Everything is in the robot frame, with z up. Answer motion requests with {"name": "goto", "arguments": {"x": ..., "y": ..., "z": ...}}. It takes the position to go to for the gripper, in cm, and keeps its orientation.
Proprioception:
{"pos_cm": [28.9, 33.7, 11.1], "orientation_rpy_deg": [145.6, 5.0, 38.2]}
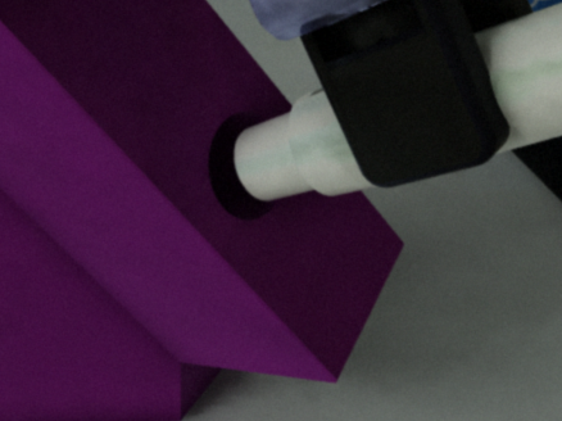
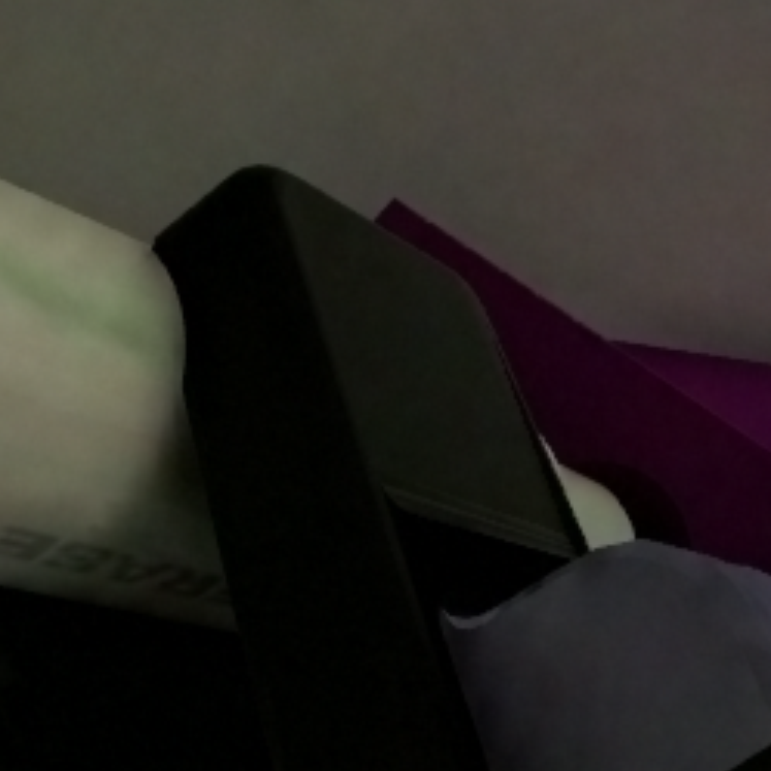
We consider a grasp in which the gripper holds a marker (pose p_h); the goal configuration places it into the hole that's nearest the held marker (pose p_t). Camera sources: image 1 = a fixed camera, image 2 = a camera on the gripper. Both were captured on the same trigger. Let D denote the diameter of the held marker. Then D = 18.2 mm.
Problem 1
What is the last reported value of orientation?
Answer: [145.6, 5.0, 38.2]
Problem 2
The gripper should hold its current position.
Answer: {"name": "goto", "arguments": {"x": 28.9, "y": 33.7, "z": 11.1}}
